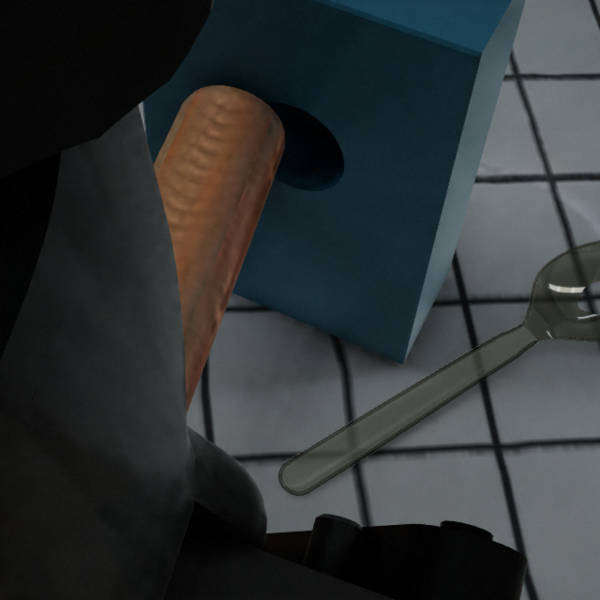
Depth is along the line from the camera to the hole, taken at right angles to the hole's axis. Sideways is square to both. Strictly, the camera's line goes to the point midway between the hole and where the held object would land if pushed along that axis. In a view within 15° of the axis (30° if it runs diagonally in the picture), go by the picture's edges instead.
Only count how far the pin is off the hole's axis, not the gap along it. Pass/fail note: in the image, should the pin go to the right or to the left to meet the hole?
To the right
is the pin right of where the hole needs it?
no
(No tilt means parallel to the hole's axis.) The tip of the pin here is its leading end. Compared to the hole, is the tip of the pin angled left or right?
Left.
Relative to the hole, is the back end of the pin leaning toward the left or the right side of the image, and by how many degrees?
Toward the right side, 9.8 degrees
